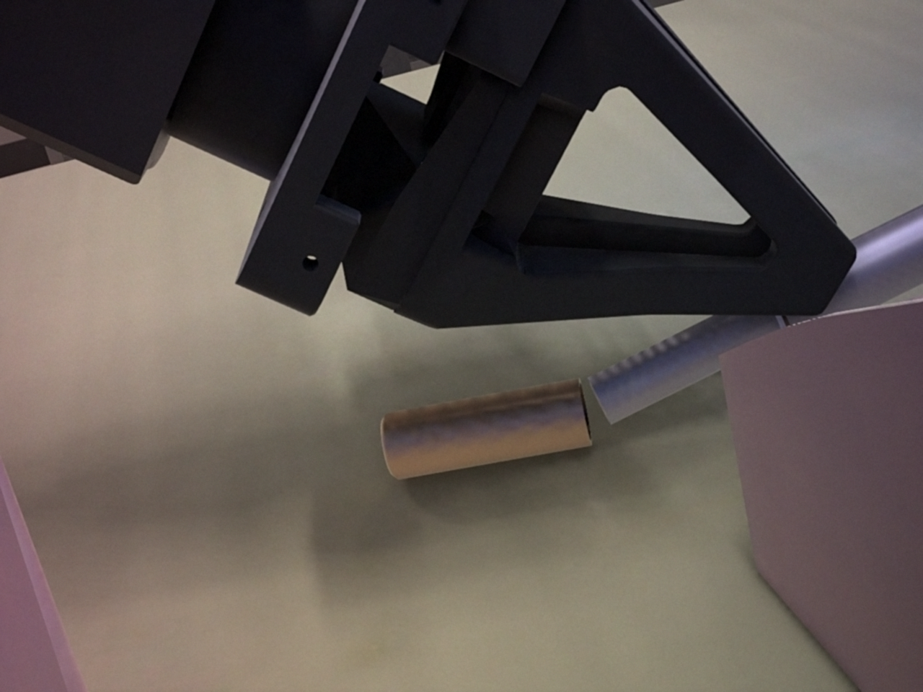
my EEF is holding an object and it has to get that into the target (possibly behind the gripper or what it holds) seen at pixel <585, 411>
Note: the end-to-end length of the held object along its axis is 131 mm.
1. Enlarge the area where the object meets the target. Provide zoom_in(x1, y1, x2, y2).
zoom_in(500, 300, 740, 540)
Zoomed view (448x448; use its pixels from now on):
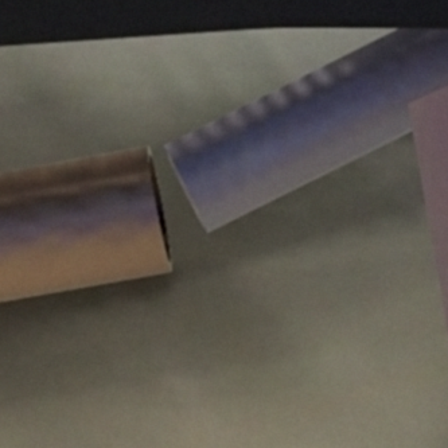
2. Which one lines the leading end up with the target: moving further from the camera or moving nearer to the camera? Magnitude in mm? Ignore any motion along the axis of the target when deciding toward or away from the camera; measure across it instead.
Unclear from this view: probably between 3 mm nearer and 8 mm further. I'd look again from closer, or from another side.
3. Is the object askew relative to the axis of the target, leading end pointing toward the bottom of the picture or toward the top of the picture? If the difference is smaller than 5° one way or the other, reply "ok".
down
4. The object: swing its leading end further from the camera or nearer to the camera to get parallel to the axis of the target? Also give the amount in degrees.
further, 5°
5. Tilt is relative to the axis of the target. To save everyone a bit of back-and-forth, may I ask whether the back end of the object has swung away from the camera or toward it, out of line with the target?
Away
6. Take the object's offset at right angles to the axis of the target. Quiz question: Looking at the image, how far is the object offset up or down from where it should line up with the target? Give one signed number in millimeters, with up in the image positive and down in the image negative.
+1 mm
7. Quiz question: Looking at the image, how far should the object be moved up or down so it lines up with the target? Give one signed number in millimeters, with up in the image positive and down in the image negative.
-1 mm
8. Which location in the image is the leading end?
(185, 189)
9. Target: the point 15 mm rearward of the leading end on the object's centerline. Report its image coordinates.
(316, 124)
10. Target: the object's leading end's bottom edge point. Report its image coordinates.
(207, 233)
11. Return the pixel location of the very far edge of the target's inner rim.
(163, 207)
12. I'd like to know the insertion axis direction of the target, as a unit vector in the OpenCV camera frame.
[-0.97, 0.18, 0.13]
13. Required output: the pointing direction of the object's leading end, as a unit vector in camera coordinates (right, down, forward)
[-0.90, 0.44, 0.02]
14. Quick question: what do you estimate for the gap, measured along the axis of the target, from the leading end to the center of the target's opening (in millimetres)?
3 mm
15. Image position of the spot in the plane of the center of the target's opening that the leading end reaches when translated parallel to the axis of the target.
(156, 194)
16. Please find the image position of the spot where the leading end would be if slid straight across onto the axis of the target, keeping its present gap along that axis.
(188, 203)
